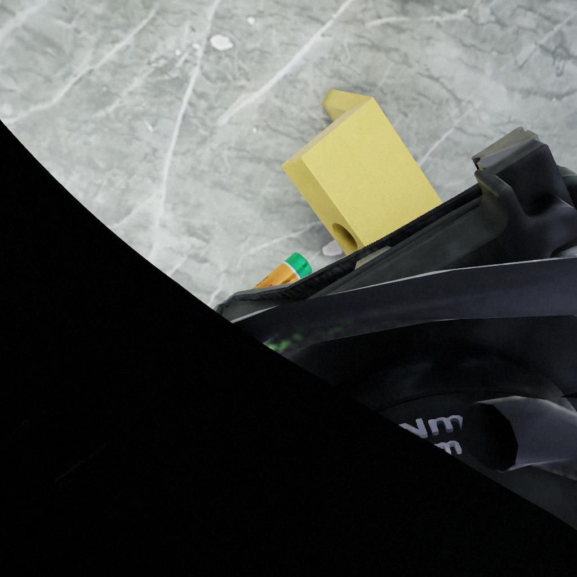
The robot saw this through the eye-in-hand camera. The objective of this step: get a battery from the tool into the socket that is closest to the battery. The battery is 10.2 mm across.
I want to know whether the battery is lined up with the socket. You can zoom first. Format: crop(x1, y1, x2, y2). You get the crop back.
crop(240, 180, 360, 300)
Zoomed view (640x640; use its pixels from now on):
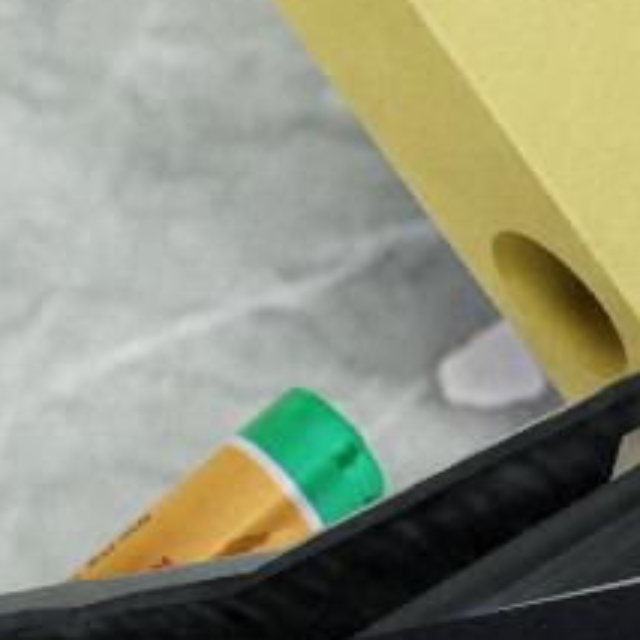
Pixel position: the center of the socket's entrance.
[558, 305]
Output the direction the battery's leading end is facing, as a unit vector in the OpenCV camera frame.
[0.74, -0.64, 0.20]
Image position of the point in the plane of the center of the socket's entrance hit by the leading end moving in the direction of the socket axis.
[517, 281]
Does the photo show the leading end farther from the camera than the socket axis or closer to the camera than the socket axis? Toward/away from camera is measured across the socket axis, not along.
farther
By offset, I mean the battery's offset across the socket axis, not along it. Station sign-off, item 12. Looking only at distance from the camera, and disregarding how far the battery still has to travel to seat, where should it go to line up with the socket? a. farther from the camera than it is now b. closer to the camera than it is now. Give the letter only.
b
